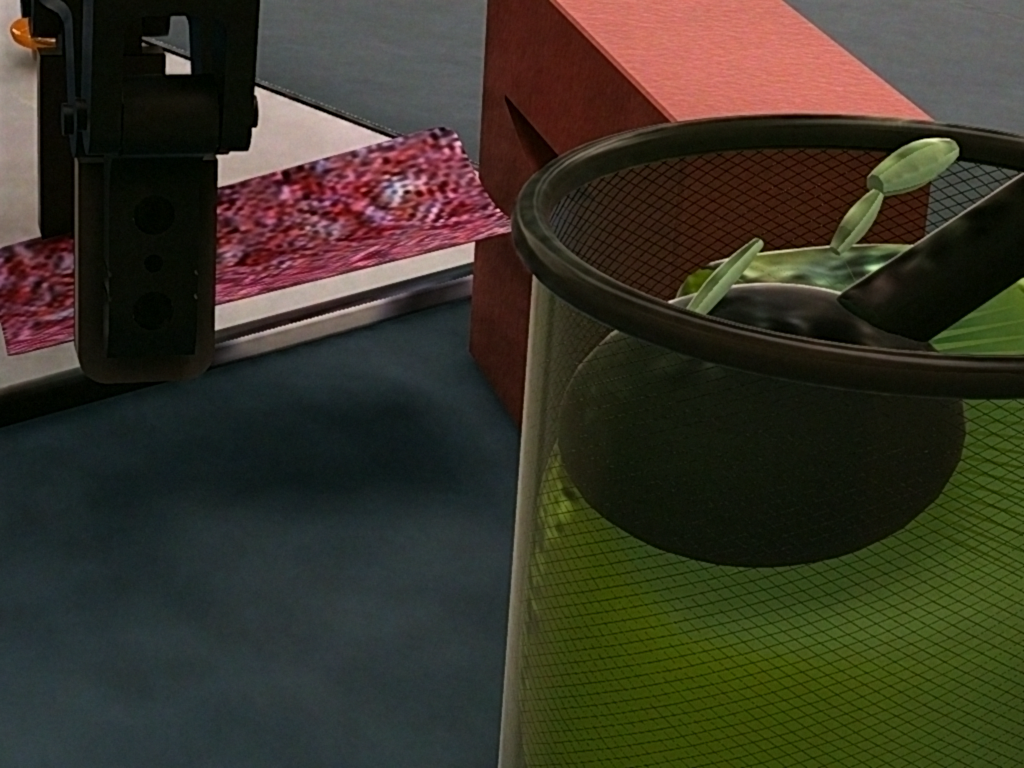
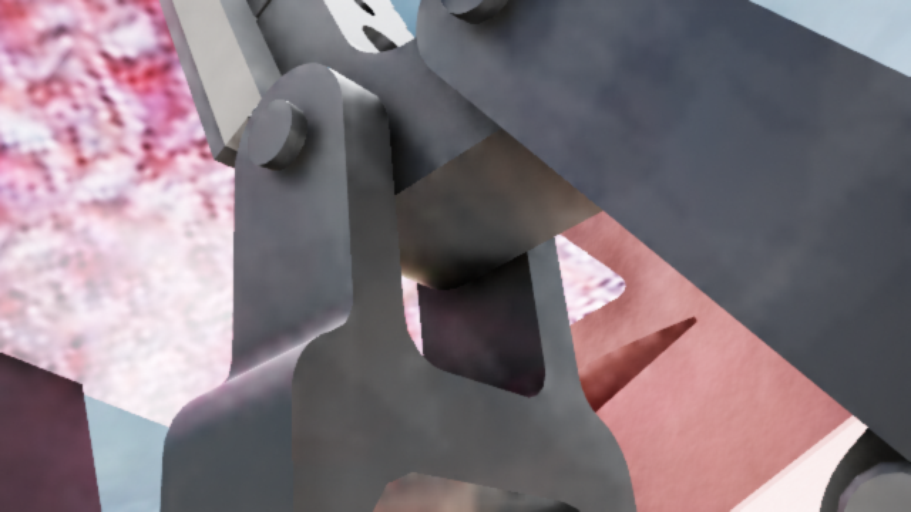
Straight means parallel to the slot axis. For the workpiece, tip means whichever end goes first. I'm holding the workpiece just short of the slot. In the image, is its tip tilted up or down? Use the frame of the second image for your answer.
Down
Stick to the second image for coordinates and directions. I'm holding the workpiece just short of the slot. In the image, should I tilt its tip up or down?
Up
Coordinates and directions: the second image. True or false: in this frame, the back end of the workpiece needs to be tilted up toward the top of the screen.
False
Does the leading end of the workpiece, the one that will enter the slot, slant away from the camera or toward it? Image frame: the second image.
toward
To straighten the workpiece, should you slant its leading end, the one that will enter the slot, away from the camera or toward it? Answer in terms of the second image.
away
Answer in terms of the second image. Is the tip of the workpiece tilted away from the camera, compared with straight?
No
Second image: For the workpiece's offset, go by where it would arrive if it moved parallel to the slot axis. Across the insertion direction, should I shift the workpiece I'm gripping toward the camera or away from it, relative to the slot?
I should shift it toward the camera.
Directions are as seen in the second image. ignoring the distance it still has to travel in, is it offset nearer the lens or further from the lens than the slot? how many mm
further from the lens, 3 mm
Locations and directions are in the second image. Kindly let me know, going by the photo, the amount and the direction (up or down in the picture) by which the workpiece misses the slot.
Up, 2 mm
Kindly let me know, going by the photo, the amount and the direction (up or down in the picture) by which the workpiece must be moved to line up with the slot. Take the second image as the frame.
Down, 2 mm
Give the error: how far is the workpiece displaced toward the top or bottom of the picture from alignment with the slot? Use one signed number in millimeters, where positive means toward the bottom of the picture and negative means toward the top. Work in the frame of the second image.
-2 mm
